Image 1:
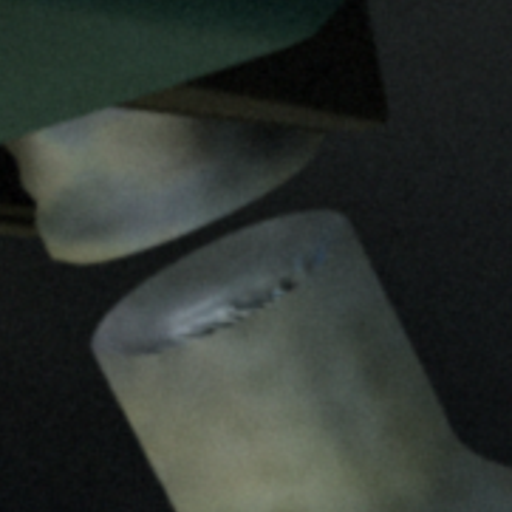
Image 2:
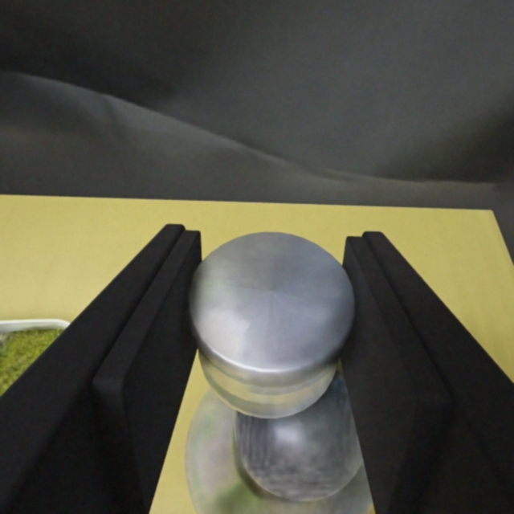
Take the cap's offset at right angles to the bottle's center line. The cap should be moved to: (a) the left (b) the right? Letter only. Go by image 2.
b
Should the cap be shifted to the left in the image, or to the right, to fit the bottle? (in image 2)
It should be shifted to the right.
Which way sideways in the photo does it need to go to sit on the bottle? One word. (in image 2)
right
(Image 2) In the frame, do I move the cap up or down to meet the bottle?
down
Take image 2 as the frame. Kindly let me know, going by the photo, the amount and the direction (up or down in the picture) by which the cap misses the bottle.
Up, 13.8 mm
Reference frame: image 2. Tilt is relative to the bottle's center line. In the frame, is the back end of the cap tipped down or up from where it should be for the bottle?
up
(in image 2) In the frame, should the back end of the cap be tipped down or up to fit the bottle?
down
